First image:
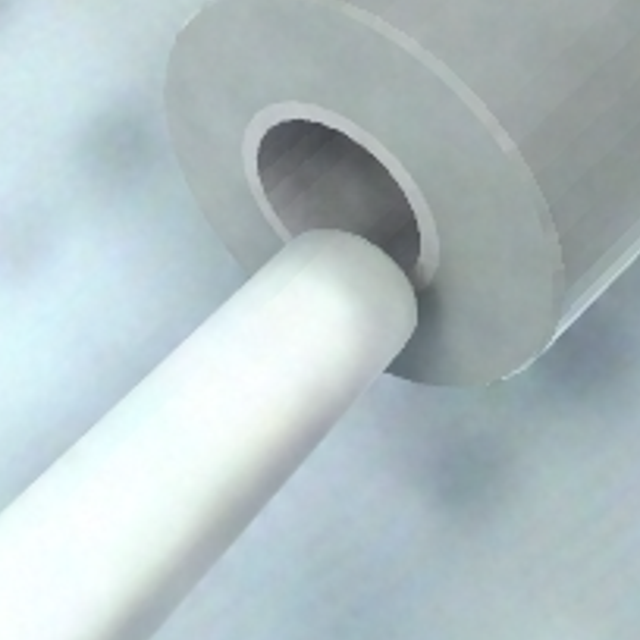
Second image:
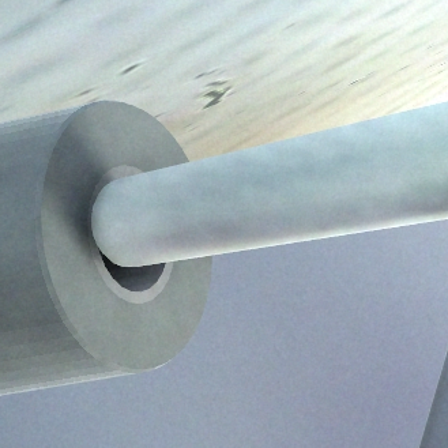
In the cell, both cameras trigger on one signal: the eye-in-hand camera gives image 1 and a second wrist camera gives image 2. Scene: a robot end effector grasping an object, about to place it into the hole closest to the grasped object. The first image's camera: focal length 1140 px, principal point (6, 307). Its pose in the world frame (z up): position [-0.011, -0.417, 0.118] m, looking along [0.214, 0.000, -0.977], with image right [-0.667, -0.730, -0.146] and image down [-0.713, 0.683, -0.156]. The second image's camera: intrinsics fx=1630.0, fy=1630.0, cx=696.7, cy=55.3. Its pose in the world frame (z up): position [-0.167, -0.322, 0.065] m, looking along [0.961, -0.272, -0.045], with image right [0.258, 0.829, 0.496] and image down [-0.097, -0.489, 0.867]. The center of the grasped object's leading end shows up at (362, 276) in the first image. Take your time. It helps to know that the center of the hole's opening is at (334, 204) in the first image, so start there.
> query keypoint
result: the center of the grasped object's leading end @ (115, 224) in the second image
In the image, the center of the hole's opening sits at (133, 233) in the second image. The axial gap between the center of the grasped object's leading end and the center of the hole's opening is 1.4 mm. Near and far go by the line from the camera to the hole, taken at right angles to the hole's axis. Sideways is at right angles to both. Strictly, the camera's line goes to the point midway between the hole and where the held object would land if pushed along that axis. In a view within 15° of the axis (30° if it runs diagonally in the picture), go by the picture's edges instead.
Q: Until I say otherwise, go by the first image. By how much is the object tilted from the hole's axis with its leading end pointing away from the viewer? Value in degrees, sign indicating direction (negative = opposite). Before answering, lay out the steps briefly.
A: If it were straight, the object would be seen about 58° from end-on
It's seen about 58° from end-on
Its back end leans 58 - 58 = 0°
Answer: 0

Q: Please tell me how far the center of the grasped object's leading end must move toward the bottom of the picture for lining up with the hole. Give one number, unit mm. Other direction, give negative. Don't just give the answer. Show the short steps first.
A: Leading end at (362, 276), hole at (334, 204)
Gap along the axis ≈ 1.4 mm
Pushed straight in, it lands at (375, 264)
Its miss has a component of 72.1 px toward the bottom of the picture
Scale that way ≈ 15.05 px/mm
Offset = 72.1 / 15.05 = 4.8 mm
Answer: -4.8

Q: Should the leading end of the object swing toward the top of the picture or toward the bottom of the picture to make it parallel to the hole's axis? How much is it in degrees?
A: down, 3 degrees
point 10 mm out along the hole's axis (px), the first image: (233, 292)
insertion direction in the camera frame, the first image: [0.74, -0.60, 0.31]
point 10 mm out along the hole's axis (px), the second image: (207, 219)
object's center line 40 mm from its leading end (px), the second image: (423, 166)
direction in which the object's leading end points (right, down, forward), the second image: [-0.93, 0.19, 0.33]
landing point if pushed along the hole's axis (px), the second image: (105, 226)
